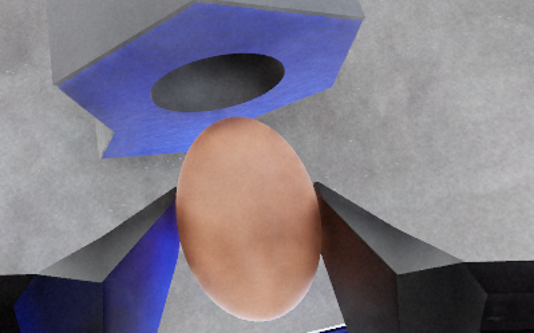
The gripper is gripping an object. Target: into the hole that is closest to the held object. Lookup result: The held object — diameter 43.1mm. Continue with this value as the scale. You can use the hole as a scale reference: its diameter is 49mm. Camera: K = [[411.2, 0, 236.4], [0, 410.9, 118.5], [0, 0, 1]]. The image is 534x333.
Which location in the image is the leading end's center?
(228, 120)
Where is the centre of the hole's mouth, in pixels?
(218, 86)
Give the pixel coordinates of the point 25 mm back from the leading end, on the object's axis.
(243, 193)
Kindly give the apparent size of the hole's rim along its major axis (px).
137
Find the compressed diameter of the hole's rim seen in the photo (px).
53
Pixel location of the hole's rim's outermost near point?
(212, 56)
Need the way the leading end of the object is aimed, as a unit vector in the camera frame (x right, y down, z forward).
[-0.20, -0.92, 0.34]
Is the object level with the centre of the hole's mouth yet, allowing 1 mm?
no
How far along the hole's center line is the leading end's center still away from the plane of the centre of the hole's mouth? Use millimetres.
15.5 mm
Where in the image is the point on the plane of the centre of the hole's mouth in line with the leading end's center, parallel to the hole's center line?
(219, 78)
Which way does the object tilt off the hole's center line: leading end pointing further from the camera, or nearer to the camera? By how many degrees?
2.3° further
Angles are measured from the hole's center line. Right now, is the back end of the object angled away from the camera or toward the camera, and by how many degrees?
Toward the camera, 2.3 degrees
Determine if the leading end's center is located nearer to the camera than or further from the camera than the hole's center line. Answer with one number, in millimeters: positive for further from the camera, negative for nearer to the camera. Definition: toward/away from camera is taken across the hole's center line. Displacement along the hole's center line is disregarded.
-7.4
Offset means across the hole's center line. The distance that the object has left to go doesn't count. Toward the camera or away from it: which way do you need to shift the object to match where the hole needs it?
Away
